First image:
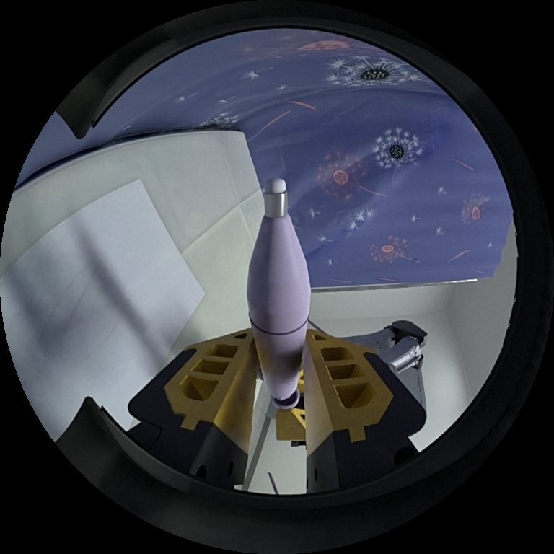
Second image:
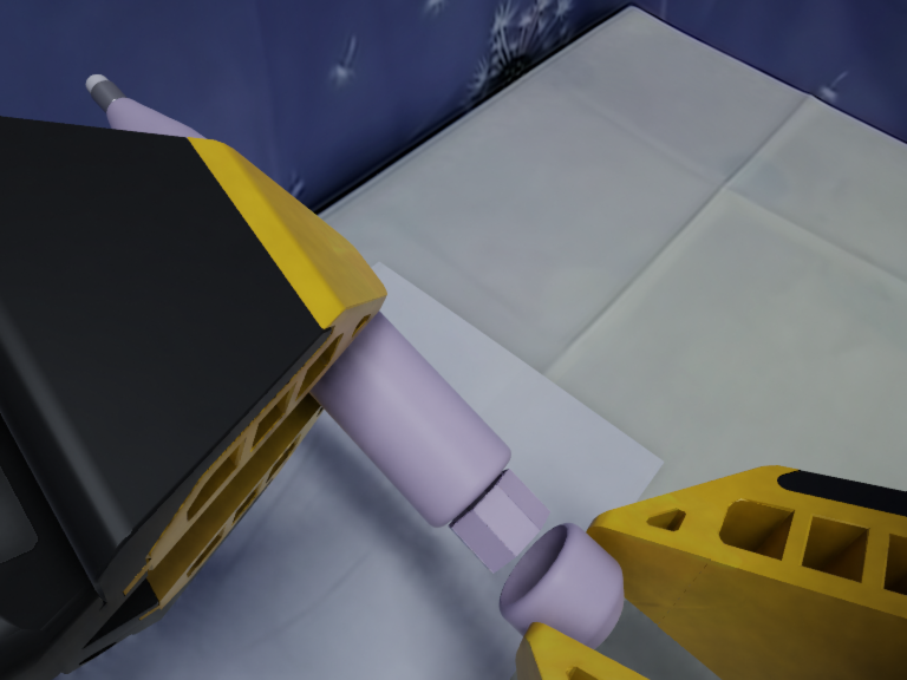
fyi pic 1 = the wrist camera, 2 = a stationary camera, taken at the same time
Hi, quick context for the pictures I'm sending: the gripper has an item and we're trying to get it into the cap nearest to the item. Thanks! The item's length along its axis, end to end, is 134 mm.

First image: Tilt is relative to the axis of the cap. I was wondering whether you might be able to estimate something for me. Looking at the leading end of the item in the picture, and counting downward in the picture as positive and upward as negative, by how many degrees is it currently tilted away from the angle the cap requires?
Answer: +4.8°
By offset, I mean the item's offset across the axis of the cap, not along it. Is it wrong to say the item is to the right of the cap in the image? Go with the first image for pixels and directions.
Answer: Yes
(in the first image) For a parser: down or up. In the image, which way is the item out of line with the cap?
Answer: up
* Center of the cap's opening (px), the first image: [285, 394]
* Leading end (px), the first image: [281, 389]
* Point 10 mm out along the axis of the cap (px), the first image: [285, 391]
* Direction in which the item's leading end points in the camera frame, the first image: [0.03, 0.79, 0.61]
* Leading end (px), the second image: [519, 541]
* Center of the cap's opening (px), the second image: [533, 564]
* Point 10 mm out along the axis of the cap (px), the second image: [494, 526]
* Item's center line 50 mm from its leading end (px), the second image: [346, 355]
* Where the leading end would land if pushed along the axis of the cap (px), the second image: [533, 554]
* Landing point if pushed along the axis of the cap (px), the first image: [281, 390]
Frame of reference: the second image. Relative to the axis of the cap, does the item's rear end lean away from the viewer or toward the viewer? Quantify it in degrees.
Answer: Away, 2.2 degrees
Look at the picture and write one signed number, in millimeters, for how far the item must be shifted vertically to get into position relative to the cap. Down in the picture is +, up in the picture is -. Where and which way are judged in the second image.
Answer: +1.2 mm
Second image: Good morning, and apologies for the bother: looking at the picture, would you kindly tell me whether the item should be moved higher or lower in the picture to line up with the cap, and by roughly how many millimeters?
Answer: Lower, by 1.2 mm
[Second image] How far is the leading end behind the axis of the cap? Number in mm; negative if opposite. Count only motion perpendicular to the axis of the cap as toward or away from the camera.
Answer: +4.0
